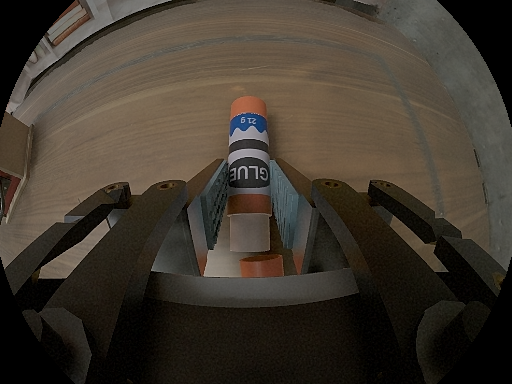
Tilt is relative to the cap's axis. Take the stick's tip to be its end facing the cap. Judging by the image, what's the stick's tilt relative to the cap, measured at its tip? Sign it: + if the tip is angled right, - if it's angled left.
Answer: -5°

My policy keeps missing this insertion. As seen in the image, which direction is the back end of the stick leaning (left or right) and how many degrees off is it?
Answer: Right, 5 degrees

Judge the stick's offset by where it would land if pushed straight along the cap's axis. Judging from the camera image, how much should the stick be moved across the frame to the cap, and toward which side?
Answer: 5.8 mm toward the right

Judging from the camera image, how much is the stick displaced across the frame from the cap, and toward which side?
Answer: 5.8 mm toward the left
